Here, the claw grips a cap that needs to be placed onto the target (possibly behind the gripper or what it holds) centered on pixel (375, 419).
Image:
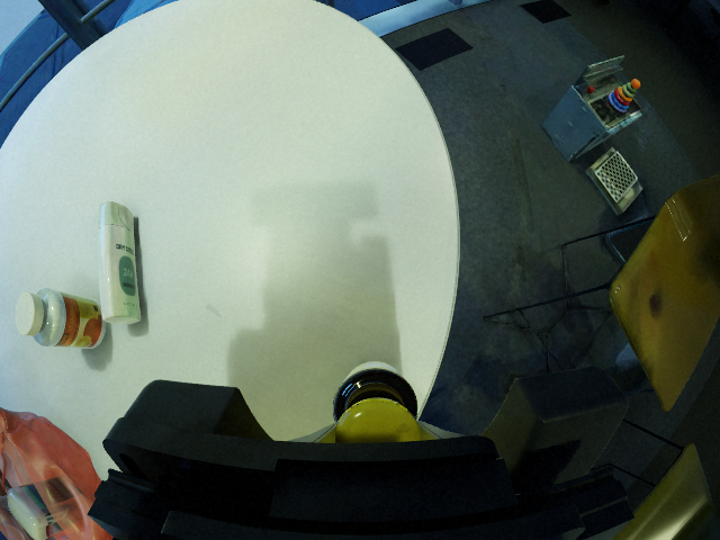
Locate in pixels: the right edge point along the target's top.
(407, 418)
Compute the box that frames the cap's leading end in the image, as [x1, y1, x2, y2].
[336, 397, 418, 474]
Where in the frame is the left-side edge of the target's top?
(344, 419)
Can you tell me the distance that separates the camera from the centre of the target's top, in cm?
17.3 cm
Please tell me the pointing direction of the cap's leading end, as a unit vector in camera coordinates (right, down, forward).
[0.04, 0.28, 0.96]
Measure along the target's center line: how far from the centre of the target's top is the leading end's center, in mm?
Hard to tell when looking along the axis: about 0 to 18 mm. A look from the side would settle it.
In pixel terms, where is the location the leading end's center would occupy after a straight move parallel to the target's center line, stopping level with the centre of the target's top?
(376, 432)
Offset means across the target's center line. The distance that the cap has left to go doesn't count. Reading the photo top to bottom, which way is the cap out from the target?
Toward the bottom
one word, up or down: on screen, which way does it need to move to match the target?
up
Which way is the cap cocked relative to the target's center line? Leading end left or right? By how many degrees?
0°
